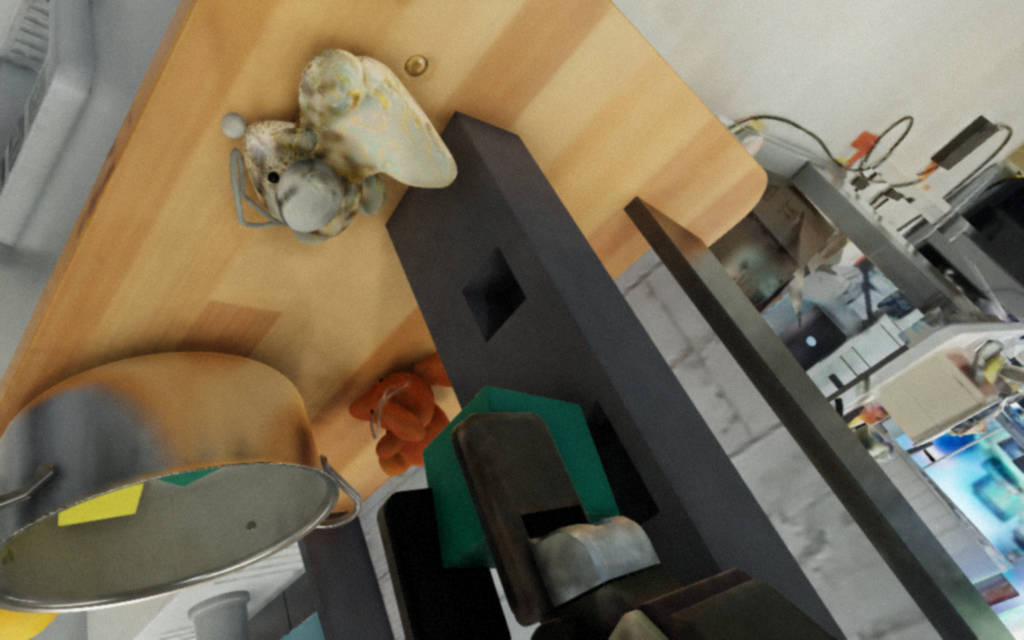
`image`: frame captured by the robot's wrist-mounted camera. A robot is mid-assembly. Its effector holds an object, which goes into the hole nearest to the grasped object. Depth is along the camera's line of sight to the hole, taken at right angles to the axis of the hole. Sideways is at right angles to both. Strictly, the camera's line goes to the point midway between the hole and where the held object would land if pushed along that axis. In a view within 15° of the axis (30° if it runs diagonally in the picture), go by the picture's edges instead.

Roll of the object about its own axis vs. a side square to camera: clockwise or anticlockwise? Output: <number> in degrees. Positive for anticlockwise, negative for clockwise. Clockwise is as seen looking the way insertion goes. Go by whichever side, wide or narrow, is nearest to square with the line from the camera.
30.5
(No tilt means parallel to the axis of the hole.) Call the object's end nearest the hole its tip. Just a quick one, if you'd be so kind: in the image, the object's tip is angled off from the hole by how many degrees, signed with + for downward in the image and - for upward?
+11.8°
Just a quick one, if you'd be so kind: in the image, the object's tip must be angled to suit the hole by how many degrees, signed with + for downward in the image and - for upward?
-11.8°
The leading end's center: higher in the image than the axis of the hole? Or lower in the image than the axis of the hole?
Higher
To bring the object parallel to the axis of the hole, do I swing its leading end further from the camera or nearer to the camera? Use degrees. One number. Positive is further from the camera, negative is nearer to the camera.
3.5
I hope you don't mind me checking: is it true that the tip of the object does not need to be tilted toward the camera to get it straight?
Yes
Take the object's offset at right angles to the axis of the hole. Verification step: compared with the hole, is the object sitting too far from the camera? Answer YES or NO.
YES
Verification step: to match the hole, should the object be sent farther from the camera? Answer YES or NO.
NO
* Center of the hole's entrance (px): (587, 482)
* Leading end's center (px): (561, 485)
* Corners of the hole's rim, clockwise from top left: (528, 459), (597, 399), (660, 512), (576, 565)
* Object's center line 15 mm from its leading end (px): (514, 480)
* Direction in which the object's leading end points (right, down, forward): [0.79, 0.23, 0.57]
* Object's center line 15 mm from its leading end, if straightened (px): (518, 494)
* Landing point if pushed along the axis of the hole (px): (584, 480)
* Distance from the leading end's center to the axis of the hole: 1 mm
